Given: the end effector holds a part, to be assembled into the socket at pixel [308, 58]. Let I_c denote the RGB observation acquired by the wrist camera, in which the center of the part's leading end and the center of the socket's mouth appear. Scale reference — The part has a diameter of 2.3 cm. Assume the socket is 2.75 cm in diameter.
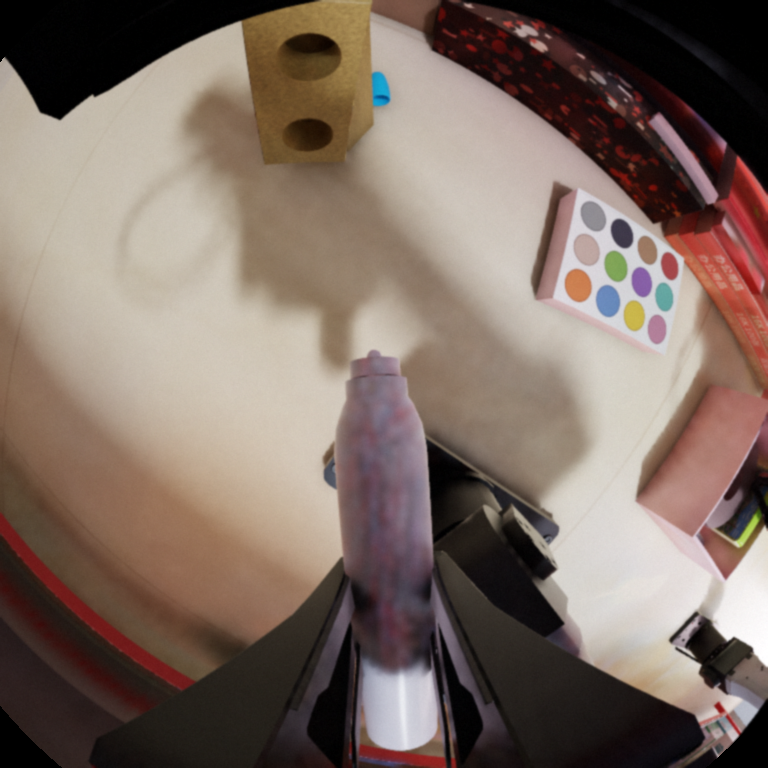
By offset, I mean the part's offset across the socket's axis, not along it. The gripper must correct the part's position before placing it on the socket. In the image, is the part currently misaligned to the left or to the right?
To the right

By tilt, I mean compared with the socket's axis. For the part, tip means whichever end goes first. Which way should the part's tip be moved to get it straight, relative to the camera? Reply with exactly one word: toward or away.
toward

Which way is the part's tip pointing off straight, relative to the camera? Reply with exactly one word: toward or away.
away

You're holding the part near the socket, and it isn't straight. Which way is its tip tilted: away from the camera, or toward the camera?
away

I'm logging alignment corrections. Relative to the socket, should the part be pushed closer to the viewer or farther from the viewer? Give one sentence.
It should be pushed farther from the viewer.

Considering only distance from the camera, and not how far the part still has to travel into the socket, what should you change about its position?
Move it farther from the camera
